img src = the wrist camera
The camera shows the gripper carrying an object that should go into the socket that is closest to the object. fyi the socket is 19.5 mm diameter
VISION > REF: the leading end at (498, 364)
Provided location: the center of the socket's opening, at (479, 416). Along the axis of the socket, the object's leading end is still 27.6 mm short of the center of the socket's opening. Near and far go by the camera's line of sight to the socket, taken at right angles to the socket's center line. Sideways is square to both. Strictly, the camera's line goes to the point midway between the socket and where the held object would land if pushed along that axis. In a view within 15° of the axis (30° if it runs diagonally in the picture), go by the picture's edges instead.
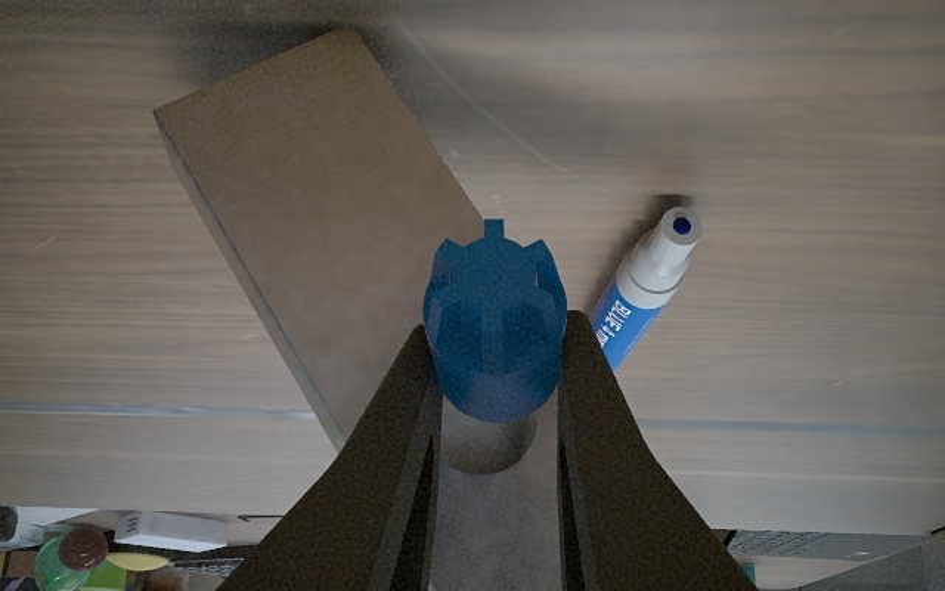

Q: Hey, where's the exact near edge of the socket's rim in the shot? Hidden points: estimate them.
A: (458, 470)
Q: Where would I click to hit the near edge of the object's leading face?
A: (475, 420)
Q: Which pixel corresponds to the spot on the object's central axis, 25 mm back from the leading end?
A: (493, 286)
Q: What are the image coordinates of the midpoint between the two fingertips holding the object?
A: (499, 344)
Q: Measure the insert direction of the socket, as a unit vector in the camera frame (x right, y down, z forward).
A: [-0.10, 0.37, 0.92]
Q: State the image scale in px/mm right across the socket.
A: 6.0
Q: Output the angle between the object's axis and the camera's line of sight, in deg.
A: 21.8 degrees
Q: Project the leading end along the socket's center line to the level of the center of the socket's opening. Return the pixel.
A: (478, 415)
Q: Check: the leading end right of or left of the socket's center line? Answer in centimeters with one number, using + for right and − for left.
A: -0.03
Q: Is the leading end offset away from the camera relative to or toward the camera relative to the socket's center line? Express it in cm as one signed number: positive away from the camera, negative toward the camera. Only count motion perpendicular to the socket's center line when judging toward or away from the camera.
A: 0.01
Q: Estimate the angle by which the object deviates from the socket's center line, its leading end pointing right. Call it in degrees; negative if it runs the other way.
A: 9.0
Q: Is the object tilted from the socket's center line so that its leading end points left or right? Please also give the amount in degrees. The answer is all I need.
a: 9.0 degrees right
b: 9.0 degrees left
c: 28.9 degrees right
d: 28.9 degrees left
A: a
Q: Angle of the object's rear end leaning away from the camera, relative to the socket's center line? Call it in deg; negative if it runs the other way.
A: 0.5
